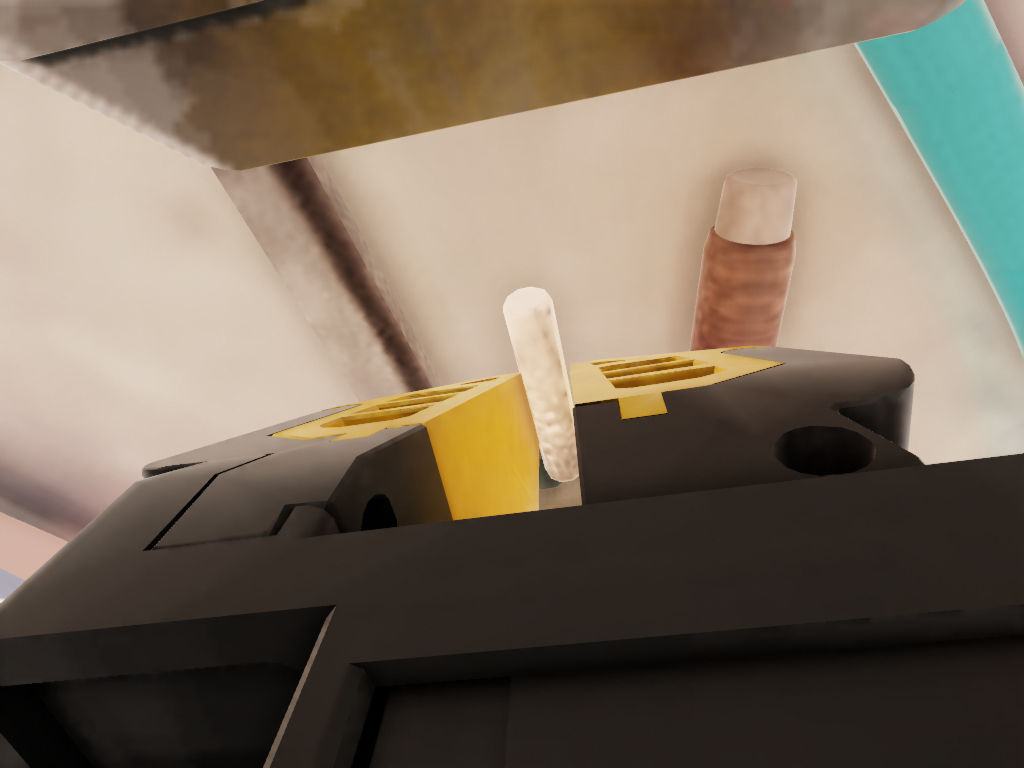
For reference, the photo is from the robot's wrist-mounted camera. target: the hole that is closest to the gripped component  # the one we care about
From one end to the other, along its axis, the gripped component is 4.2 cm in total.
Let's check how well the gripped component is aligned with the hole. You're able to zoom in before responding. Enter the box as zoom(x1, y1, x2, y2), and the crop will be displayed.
zoom(490, 350, 700, 560)
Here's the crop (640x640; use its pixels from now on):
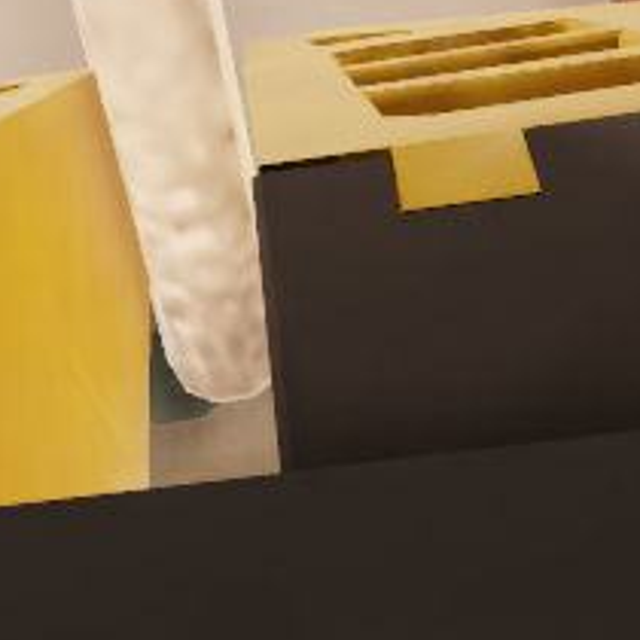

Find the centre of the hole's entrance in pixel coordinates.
x=175, y=372

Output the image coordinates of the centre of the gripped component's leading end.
x=231, y=365

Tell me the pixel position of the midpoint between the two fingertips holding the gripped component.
x=186, y=144

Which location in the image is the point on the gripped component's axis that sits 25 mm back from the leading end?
x=166, y=86

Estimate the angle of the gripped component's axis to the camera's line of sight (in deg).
40.5°

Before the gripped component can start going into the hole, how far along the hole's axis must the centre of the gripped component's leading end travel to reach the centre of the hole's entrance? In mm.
2.5 mm

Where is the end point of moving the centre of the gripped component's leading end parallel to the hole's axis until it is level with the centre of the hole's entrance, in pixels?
x=237, y=392

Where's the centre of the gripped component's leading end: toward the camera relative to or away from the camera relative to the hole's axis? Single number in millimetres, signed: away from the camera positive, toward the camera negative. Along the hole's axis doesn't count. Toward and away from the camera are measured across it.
-3.2

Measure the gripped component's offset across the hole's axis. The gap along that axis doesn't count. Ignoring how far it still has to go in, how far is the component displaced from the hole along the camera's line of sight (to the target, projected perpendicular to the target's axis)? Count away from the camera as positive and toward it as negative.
-3.2 mm

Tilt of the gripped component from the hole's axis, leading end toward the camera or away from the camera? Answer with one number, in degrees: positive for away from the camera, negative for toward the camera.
7.0

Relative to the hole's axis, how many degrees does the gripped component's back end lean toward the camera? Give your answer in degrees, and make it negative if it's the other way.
7.0

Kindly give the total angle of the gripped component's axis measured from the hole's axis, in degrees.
7.0°
